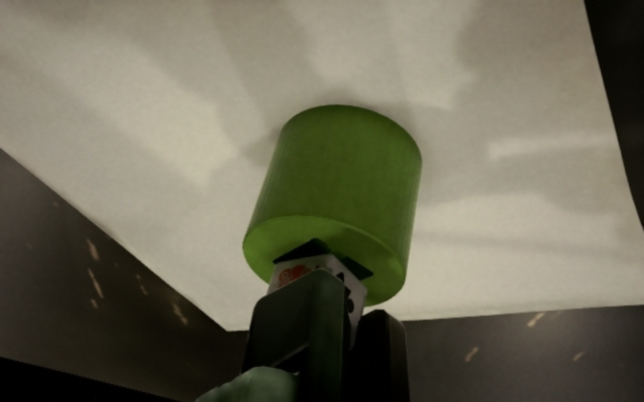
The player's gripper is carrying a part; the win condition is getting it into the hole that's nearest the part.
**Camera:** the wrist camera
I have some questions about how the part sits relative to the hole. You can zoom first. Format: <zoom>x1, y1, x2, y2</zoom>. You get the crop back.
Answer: <zoom>230, 160, 420, 350</zoom>
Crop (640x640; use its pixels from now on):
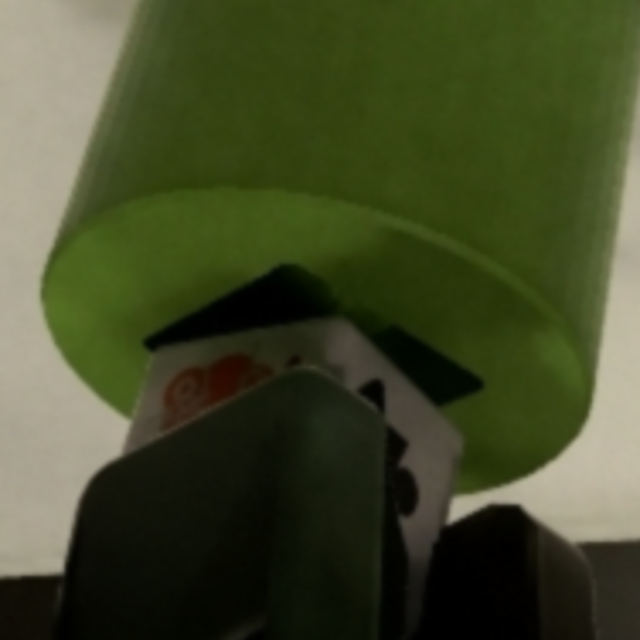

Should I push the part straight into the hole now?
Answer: Not yet. Turn the part 17 degrees anticlockwise, as seen from its tail end. Then push it straight in.
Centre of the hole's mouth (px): (310, 363)
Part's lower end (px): (310, 387)
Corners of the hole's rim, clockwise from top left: (135, 343), (291, 260), (492, 385), (327, 454)
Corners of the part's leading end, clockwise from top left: (148, 341), (345, 306), (473, 432), (280, 458)
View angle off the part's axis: 61 degrees
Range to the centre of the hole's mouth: 14.2 cm
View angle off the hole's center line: 60 degrees
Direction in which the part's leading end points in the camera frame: [0.21, -0.79, 0.58]
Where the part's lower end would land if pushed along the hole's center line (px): (316, 364)
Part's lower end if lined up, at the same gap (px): (305, 386)
